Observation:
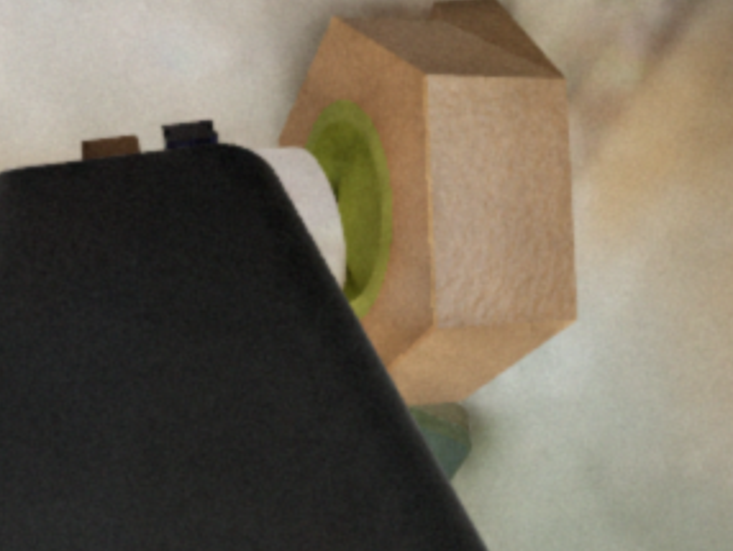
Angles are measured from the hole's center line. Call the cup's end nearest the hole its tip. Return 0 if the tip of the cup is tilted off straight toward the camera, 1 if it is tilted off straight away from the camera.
0
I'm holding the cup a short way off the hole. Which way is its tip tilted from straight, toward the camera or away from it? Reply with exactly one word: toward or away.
toward
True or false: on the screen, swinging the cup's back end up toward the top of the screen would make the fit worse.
False
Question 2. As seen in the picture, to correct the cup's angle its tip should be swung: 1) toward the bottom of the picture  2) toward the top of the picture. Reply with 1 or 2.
1
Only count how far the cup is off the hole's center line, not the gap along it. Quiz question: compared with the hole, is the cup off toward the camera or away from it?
Toward it
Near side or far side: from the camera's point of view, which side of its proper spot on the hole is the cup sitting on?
Near side
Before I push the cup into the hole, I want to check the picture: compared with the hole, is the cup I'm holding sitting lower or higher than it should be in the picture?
lower
